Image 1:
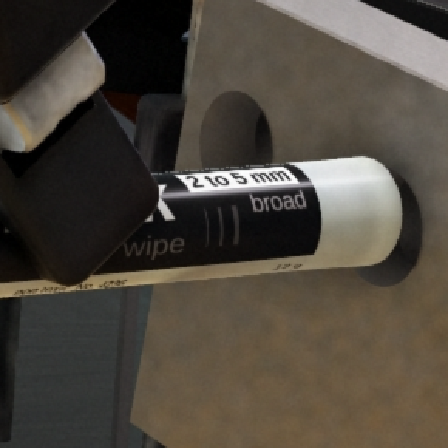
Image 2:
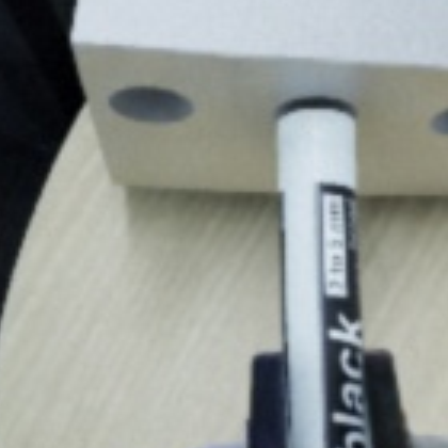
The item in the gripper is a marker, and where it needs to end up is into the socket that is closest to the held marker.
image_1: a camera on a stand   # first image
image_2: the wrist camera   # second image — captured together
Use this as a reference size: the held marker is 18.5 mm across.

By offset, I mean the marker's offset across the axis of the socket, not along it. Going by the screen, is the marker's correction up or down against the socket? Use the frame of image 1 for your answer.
The correction is down on the screen.
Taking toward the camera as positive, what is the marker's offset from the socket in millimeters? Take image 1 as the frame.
1.0 mm
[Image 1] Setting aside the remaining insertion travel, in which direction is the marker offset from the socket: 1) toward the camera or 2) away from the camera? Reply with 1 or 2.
1
